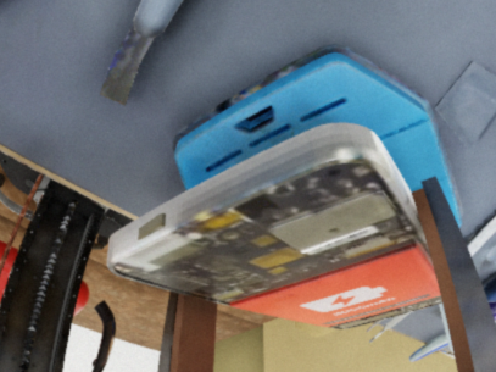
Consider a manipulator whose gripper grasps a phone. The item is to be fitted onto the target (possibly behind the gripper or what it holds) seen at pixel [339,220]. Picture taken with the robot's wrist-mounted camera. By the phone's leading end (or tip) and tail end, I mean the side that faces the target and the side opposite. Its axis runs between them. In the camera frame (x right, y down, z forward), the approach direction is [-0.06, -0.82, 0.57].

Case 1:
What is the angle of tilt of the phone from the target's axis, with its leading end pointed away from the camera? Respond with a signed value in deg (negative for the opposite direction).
-10
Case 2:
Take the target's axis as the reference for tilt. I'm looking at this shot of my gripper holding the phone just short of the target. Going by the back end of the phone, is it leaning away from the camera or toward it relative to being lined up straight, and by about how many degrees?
Away from the camera, 10°
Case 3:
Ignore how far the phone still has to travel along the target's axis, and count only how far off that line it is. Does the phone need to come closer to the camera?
Yes.
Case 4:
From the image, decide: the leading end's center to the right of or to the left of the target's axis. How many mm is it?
Left, 0.5 mm
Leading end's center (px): (346, 271)
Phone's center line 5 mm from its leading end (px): (348, 284)
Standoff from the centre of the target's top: 20.2 mm
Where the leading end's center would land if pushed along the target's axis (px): (339, 227)
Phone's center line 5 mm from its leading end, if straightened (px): (347, 283)
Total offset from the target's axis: 4.5 mm
